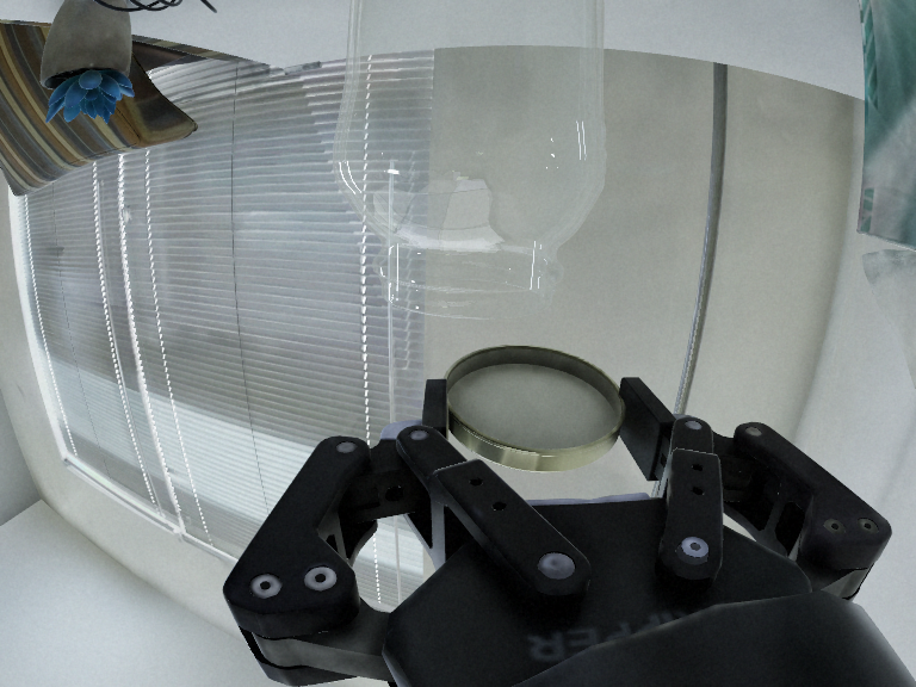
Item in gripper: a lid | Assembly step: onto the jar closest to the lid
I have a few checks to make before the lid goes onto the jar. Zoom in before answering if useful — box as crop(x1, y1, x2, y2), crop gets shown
crop(300, 70, 870, 640)
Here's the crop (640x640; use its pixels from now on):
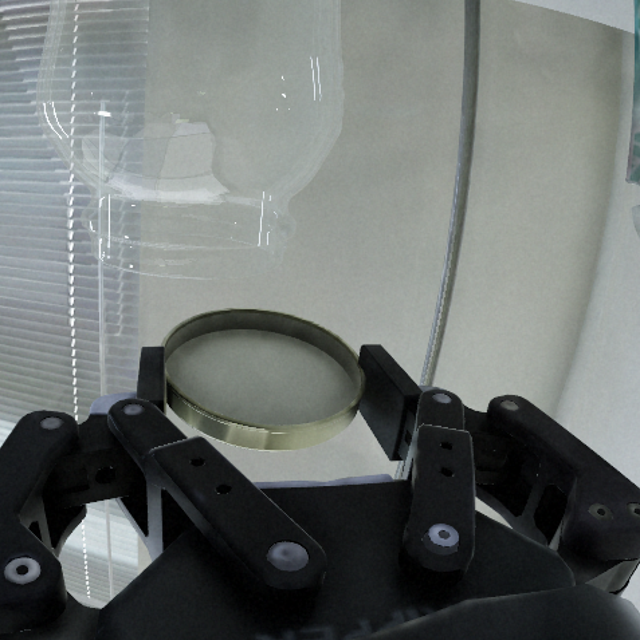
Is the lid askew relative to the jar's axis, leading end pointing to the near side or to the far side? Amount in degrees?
9° to the near side
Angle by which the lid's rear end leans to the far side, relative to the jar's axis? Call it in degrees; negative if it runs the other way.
9
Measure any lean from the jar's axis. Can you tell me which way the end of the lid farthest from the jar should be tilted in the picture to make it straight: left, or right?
Right
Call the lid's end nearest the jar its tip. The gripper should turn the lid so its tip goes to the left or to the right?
So the tip goes to the left.
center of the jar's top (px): (187, 253)
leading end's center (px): (264, 357)
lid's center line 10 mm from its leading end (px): (259, 382)
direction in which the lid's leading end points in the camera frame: [0.05, -0.88, -0.48]
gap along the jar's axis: 0.032 m
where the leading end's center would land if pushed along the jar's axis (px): (274, 260)
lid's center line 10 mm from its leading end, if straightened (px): (261, 385)
